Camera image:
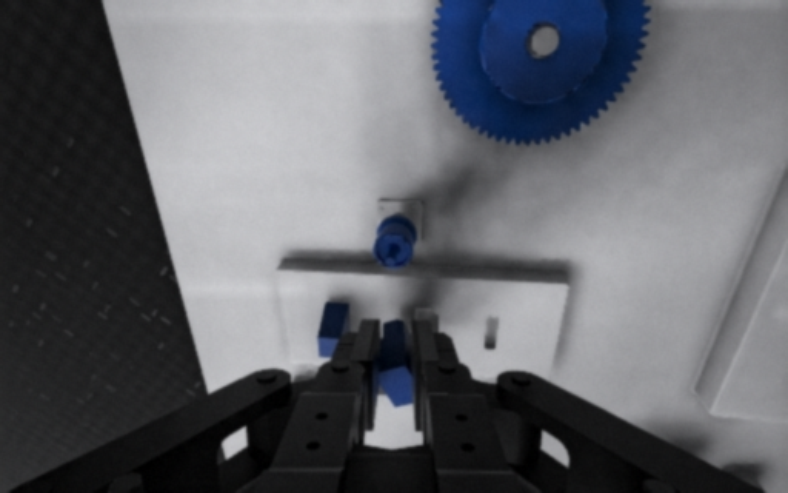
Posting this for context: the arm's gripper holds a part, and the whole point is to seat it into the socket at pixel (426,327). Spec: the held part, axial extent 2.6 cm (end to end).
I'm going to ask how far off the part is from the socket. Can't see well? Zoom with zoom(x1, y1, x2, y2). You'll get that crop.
zoom(320, 250, 480, 410)
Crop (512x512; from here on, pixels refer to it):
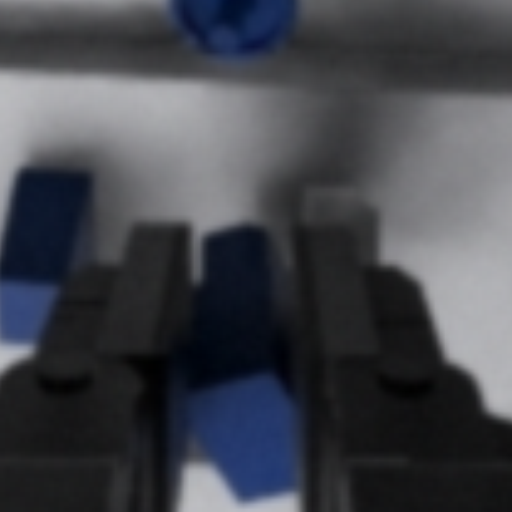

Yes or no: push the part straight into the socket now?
No. Swing the part's back end 6° left and 8° towards the camera, pivoting on its leading end. Move the part 0.011 m right. Then slide it straight in.

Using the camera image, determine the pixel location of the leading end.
(255, 269)

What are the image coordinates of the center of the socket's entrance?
(339, 249)

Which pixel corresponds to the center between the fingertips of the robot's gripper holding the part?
(240, 329)

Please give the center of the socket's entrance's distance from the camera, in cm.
18.4 cm

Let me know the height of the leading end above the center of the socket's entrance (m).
0.006

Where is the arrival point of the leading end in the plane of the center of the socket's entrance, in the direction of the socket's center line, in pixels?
(260, 239)
